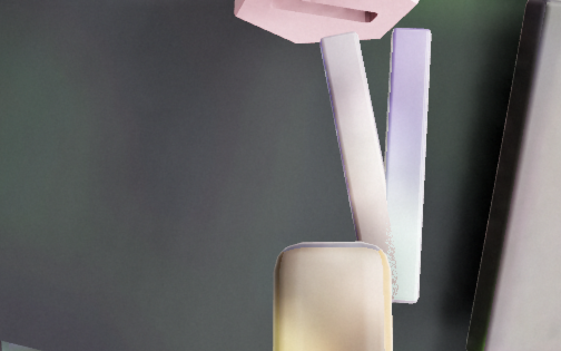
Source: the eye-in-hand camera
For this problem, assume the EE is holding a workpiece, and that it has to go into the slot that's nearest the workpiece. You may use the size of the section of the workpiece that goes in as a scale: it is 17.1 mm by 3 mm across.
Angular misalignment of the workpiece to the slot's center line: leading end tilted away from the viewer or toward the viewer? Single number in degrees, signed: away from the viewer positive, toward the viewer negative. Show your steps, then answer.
If it were straight, the workpiece would be seen about 67° from end-on
It's seen about 67° from end-on
Its rear end leans 67 - 67 = 0°
Answer: 0
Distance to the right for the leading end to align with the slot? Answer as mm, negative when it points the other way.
-8.4
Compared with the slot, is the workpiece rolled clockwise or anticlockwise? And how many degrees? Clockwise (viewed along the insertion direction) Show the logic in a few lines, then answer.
Across its leading end, its midline runs from (320, 31) to (430, 28)
Matched to the slot, that would run from (323, 23) to (425, 37)
So it's rolled about 21° anticlockwise
Answer: 21° anticlockwise
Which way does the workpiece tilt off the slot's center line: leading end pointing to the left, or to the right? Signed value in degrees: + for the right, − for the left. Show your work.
Leading end at (375, 30)
30 mm back along its center line: (377, 220)
If it were straight, that would be at (372, 220)
The difference has a component of 4.9 px to the right
At about 6.75 px/mm, that's 4.9 / 6.75 = 0.7 mm
Its rear end leans asin(0.7 / 30) = 1° that way, so its leading end points to the left
Answer: -1
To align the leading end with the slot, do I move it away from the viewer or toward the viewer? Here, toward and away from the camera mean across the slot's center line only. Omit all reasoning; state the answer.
Away
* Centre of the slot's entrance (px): (324, 10)
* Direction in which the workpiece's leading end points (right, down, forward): [0.01, -0.98, 0.18]
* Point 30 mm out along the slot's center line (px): (319, 182)
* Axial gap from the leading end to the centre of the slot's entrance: 8.2 mm
